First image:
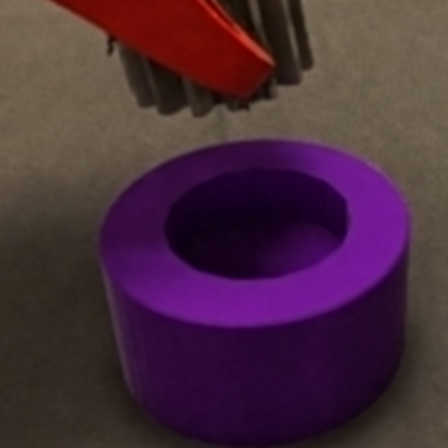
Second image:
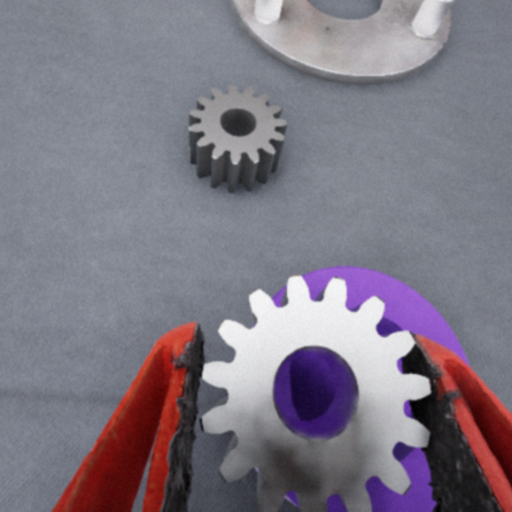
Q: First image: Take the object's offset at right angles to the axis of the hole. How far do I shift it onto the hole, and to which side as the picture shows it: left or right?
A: 5 mm to the right
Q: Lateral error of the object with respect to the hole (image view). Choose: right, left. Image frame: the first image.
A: Left
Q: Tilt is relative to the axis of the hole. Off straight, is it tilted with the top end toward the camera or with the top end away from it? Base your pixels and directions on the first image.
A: Top away
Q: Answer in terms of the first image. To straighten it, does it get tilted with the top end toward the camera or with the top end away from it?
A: Top toward
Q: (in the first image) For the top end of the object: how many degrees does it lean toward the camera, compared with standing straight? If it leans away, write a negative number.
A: -6.3°
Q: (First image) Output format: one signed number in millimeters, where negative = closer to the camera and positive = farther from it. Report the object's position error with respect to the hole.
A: 23
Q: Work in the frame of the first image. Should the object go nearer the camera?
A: Yes
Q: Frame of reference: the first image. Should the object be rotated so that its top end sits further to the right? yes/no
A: yes
